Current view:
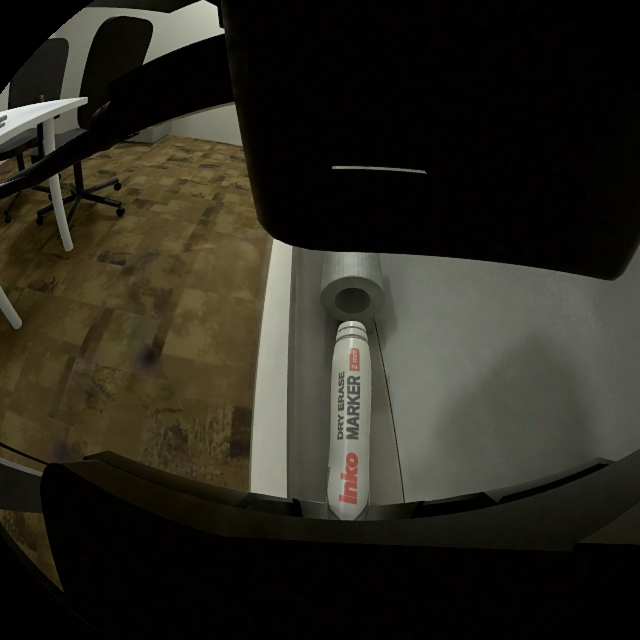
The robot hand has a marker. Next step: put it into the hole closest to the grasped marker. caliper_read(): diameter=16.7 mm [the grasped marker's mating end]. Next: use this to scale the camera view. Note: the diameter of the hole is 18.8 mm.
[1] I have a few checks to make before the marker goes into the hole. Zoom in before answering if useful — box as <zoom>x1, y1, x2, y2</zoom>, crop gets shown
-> <zoom>240, 280, 480, 520</zoom>
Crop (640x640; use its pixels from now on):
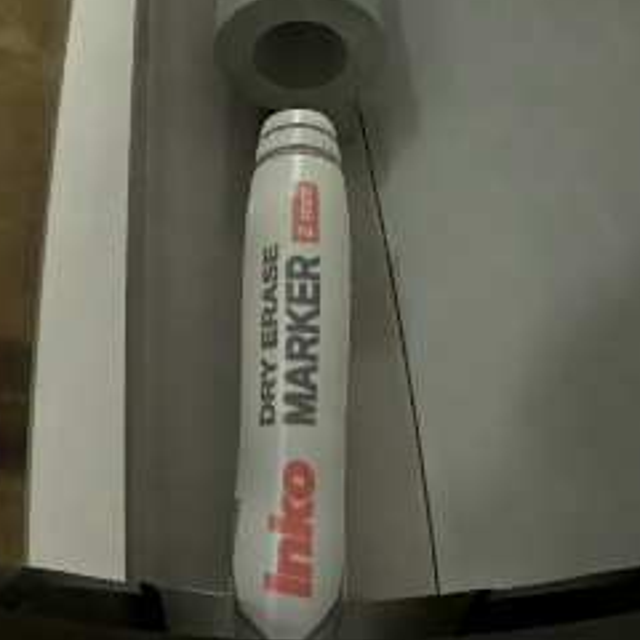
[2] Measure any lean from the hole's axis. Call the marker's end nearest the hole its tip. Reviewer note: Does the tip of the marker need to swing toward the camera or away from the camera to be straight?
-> The tip needs to swing 2° away from the camera.
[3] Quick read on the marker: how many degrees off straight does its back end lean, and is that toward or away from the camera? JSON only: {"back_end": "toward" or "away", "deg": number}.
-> {"back_end": "away", "deg": 2}
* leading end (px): [298, 131]
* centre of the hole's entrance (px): [300, 56]
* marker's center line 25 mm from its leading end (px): [297, 257]
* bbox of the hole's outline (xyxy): [252, 20, 348, 89]
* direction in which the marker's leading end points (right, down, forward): [0.07, -0.77, 0.63]
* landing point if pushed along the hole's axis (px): [297, 54]
